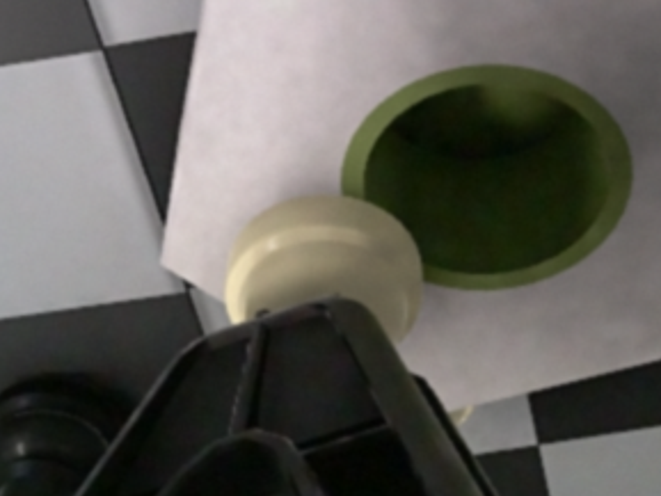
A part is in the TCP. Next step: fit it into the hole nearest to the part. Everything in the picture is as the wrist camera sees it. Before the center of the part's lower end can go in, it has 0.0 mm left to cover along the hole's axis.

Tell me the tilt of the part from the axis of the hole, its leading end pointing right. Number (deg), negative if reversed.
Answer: 0.1
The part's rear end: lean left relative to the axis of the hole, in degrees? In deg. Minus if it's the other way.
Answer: 0.1
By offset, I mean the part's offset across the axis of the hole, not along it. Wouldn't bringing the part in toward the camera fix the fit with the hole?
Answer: Yes
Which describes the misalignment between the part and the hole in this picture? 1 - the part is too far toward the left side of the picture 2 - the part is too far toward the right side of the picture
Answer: 1
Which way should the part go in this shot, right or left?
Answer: It should go right.
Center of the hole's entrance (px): [487, 182]
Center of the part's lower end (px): [324, 266]
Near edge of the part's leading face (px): [321, 191]
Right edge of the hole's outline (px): [610, 180]
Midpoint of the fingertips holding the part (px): [309, 385]
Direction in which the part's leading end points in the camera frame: [-0.04, -0.56, 0.83]
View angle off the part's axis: 42.0°
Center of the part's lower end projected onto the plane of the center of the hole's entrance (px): [324, 266]
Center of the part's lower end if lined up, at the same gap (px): [487, 182]
